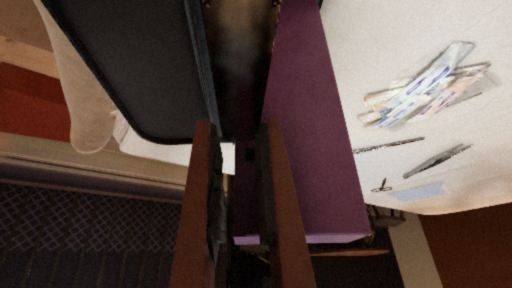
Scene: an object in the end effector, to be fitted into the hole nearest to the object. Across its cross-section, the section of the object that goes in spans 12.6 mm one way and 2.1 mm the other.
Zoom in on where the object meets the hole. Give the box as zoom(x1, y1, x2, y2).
zoom(150, 30, 320, 200)
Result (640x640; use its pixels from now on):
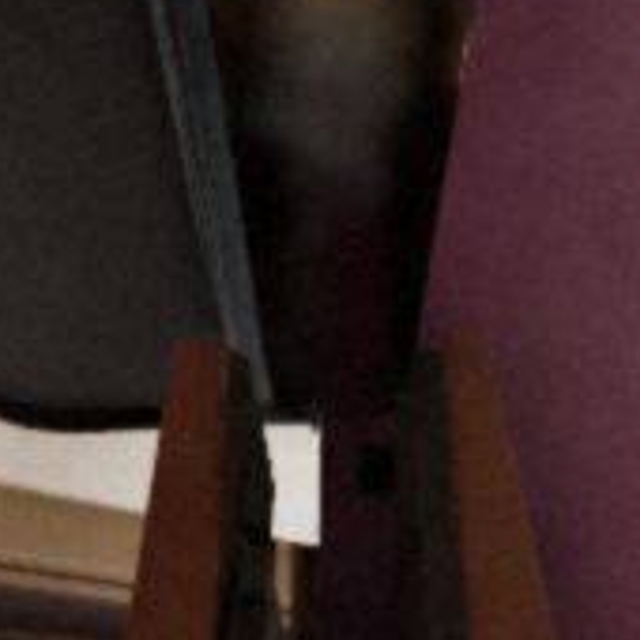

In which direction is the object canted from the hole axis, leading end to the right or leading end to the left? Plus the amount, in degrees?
left, 2°

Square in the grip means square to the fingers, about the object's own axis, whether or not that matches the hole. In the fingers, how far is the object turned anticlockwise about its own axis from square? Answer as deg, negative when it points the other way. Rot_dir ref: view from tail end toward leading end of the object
0

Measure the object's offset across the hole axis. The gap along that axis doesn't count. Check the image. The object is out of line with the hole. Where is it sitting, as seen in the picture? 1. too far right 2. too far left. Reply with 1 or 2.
2

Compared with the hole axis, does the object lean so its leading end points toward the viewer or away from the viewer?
away

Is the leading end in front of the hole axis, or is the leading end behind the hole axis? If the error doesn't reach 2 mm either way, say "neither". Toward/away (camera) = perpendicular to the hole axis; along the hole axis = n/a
neither

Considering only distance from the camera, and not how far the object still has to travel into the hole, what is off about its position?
It is too close to the camera
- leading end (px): (339, 412)
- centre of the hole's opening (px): (433, 470)
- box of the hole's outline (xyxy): [359, 445, 508, 496]
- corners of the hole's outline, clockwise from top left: (359, 445), (503, 445), (508, 495), (359, 496)
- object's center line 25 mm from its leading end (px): (339, 315)
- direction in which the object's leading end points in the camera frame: [-0.06, 0.28, 0.96]
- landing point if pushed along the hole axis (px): (340, 471)
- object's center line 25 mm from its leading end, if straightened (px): (335, 256)
